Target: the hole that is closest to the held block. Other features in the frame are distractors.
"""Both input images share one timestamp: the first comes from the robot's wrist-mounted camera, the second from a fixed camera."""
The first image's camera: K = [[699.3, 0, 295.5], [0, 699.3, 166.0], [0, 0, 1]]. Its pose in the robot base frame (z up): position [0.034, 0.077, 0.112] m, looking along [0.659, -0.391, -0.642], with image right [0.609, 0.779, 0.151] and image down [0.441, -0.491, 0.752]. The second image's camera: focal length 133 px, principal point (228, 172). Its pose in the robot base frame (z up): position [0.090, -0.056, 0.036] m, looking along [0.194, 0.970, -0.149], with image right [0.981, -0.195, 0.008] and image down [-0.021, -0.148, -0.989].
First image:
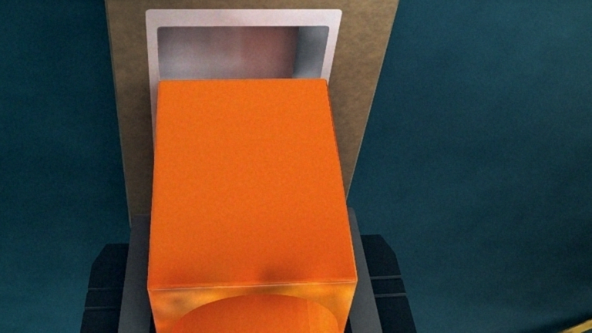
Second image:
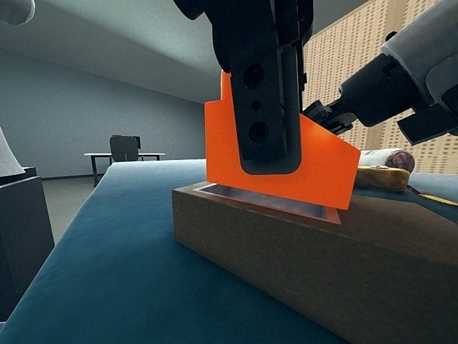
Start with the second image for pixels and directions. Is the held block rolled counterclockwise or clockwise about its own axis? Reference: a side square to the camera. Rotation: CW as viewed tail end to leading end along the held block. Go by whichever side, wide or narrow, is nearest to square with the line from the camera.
Clockwise
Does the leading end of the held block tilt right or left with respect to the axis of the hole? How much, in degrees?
Left, 1°
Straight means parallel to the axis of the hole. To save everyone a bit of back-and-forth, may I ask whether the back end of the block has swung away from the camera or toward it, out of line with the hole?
Toward
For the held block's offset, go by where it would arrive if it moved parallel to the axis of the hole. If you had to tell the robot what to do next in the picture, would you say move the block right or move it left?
I'd say move it left.
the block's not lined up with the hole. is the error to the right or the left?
to the right
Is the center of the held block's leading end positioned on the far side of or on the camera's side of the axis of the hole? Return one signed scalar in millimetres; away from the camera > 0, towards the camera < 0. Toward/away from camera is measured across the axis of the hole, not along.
-0.8
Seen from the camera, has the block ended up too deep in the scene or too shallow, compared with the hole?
Too shallow
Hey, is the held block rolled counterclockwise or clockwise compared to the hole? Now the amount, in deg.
Counterclockwise, 3°
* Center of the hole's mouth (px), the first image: (236, 147)
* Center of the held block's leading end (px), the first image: (242, 183)
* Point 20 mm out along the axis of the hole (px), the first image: (246, 224)
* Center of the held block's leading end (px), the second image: (267, 184)
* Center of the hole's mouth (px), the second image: (257, 192)
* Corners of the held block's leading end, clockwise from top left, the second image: (206, 182), (231, 172), (334, 186), (348, 211)
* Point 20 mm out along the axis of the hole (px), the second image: (258, 157)
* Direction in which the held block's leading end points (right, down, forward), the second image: [-0.01, 0.97, 0.23]
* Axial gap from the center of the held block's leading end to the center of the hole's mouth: 5.5 mm
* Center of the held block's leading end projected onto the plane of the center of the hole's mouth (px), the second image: (267, 193)
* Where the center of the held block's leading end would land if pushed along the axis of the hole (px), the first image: (240, 163)
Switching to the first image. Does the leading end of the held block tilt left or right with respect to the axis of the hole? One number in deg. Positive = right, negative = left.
+4
